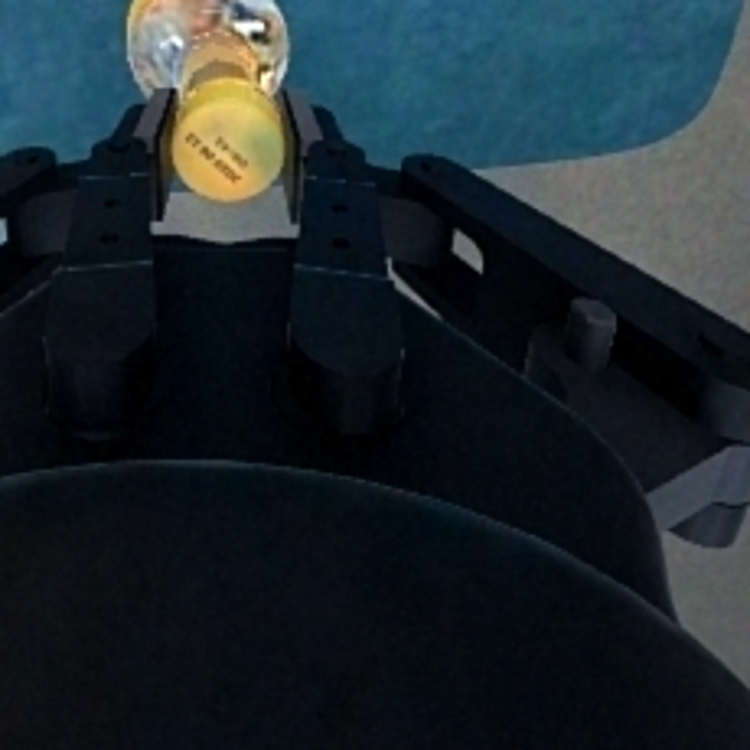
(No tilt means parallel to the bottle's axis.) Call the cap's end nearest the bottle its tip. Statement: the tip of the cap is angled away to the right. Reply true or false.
true
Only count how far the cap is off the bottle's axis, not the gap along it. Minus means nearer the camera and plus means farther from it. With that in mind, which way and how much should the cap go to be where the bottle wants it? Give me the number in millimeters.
-2.8 mm
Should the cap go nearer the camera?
Yes
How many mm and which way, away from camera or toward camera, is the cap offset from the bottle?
2.8 mm away from the camera.
